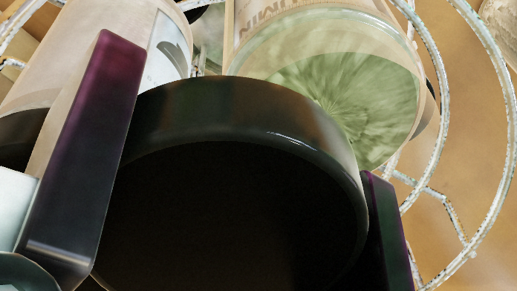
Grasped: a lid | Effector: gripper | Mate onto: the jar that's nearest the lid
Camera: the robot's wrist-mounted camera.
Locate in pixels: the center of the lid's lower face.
(224, 185)
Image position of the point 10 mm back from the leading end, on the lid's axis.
(223, 231)
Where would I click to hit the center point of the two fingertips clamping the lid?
(232, 145)
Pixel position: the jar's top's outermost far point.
(330, 185)
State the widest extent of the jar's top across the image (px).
184
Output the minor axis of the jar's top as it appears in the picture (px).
152
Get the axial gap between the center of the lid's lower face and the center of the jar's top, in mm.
20.5
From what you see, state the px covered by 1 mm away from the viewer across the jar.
4.2
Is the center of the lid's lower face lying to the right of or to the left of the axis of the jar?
Left
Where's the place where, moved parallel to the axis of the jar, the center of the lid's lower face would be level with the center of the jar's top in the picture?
(226, 120)
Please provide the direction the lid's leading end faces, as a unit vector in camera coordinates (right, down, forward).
[-0.07, -0.64, 0.77]
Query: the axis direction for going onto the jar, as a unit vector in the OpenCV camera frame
[-0.07, -0.56, 0.83]
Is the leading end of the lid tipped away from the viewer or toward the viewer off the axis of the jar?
Toward
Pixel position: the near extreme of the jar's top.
(322, 29)
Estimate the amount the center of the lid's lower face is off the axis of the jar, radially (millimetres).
20.3
